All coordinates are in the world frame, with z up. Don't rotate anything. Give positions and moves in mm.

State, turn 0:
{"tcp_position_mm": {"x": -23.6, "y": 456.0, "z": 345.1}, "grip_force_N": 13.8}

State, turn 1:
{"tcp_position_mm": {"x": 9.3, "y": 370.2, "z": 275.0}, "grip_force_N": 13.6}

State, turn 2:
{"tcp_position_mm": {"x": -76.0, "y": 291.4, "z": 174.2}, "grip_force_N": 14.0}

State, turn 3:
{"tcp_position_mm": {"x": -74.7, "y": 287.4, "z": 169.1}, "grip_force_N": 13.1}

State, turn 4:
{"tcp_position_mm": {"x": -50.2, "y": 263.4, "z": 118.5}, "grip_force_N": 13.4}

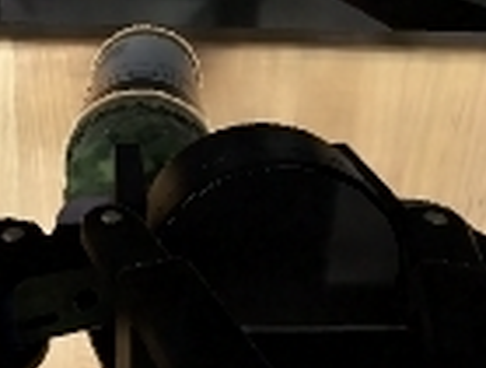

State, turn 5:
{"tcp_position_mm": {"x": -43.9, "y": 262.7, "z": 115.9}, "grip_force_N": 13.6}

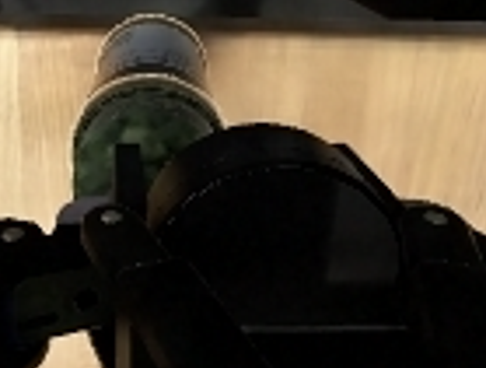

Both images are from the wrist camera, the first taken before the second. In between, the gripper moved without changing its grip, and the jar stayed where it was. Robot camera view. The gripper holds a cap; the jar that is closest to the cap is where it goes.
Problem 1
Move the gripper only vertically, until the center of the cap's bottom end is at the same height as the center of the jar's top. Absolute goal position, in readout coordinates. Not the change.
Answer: {"x": -43.9, "y": 262.7, "z": 89.4}
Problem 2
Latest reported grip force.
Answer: 13.6 N
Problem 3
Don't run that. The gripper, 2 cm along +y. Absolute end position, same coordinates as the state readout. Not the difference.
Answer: {"x": -43.9, "y": 282.7, "z": 115.9}
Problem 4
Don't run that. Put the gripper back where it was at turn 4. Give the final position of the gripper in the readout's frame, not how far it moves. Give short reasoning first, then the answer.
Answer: Now at {"x": -43.9, "y": 262.7, "z": 115.9}
Move by {"x": -6.3, "y": 0.7, "z": 2.6}
x: -43.9 - 6.3 = -50.2
y: 262.7 + 0.7 = 263.4
z: 115.9 + 2.6 = 118.5
Answer: {"x": -50.2, "y": 263.4, "z": 118.5}
